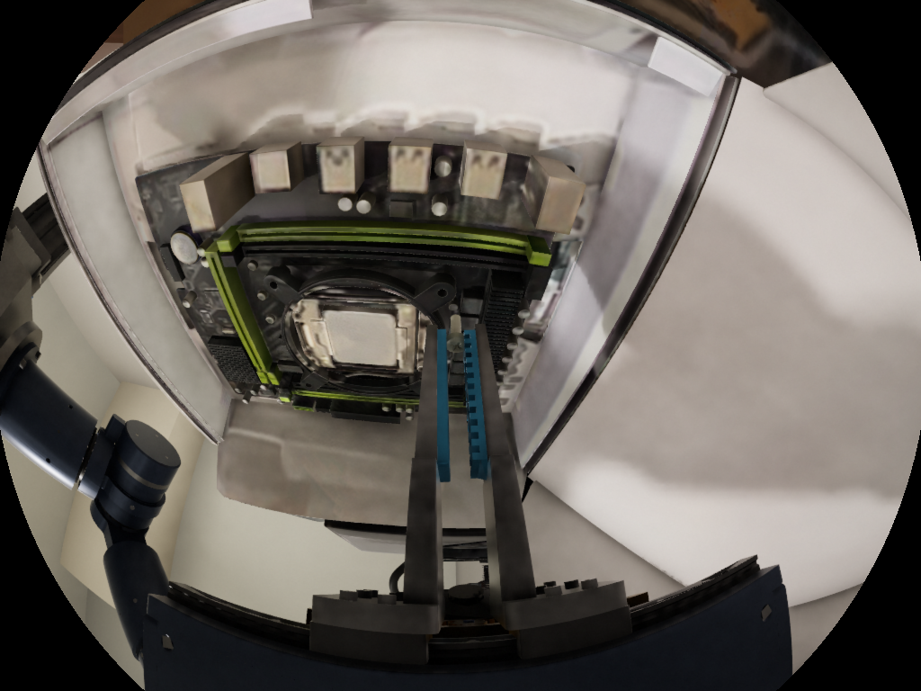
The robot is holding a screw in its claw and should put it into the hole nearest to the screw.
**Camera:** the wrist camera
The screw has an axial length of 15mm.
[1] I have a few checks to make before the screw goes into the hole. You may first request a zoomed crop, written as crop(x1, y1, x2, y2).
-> crop(390, 260, 500, 370)
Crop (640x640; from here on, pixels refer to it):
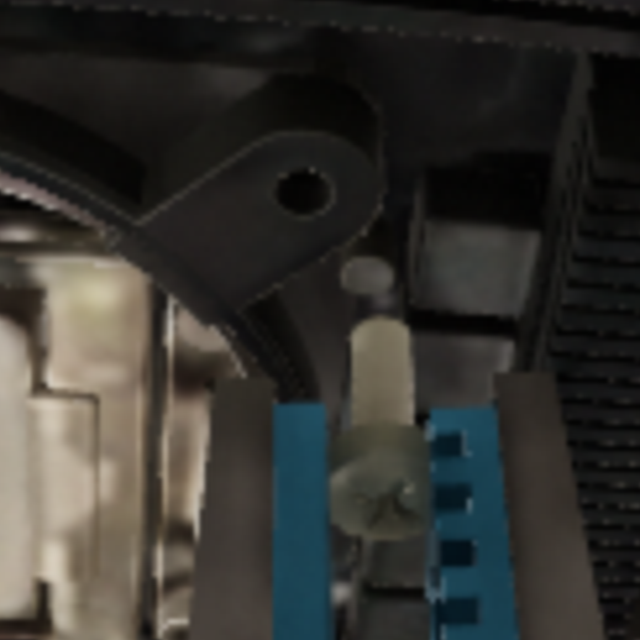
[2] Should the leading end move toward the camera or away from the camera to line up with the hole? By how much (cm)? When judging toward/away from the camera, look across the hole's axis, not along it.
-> Away, 0.2 cm
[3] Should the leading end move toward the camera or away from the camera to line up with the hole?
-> Away
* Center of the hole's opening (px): [303, 193]
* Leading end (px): [380, 335]
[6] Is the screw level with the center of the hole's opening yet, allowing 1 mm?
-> No
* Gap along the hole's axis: 1.8 cm
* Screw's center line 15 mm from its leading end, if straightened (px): [383, 502]
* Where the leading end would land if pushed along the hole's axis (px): [377, 170]
